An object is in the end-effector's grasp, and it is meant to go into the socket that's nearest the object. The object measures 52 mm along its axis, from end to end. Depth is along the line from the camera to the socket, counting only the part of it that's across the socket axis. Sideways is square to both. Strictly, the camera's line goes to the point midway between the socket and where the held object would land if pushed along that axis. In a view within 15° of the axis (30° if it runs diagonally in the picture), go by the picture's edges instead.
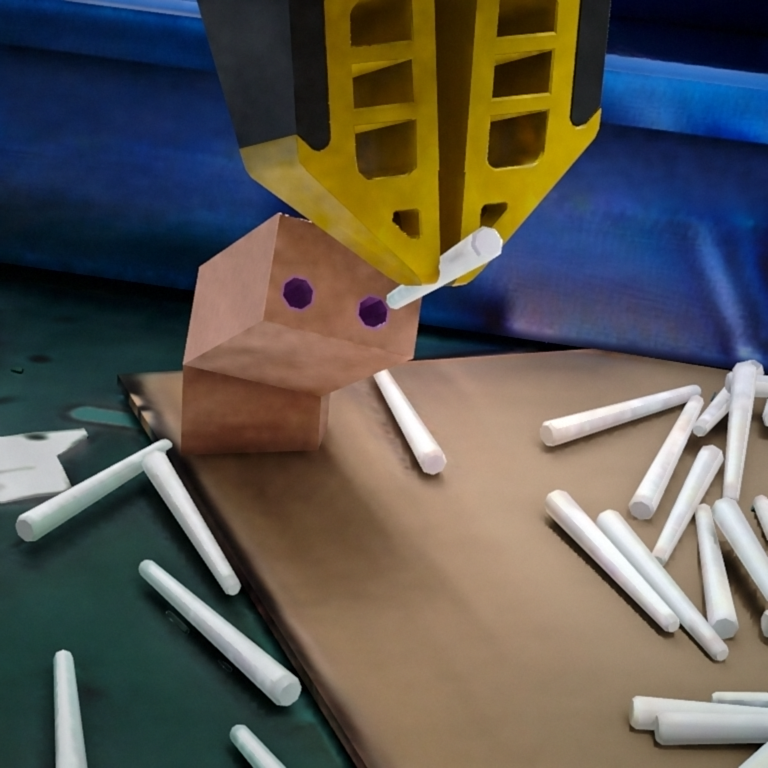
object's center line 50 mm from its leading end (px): (484,244)
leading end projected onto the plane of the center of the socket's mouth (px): (374,310)

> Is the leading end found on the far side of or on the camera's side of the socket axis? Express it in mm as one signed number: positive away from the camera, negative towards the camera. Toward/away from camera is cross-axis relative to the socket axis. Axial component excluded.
0.5
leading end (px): (393,301)
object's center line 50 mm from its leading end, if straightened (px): (510,243)
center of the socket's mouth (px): (373,312)

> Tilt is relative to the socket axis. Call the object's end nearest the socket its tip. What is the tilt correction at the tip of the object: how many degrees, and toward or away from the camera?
5° toward the camera

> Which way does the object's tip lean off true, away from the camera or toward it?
Away
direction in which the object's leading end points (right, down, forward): [-0.30, 0.15, 0.94]
